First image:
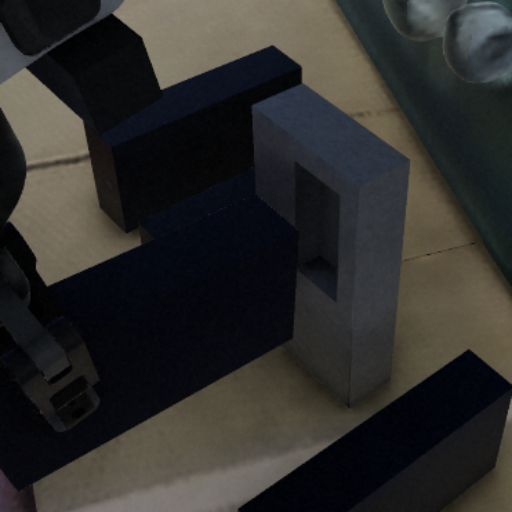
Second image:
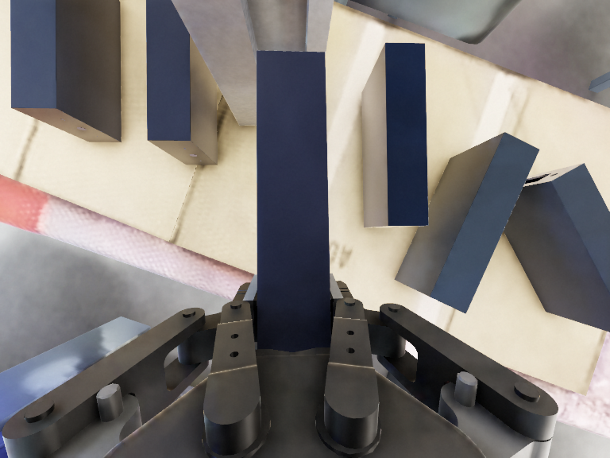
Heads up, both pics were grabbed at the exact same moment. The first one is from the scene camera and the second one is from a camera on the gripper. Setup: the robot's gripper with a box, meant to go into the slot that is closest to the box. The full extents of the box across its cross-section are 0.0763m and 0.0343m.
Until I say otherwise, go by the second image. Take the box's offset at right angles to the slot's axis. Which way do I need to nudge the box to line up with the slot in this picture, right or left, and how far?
Left, 7.2 mm
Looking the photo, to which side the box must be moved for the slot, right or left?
Left
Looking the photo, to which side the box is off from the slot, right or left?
Right
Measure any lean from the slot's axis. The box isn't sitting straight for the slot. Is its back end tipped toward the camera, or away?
Toward
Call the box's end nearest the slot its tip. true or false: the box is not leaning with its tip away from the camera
false
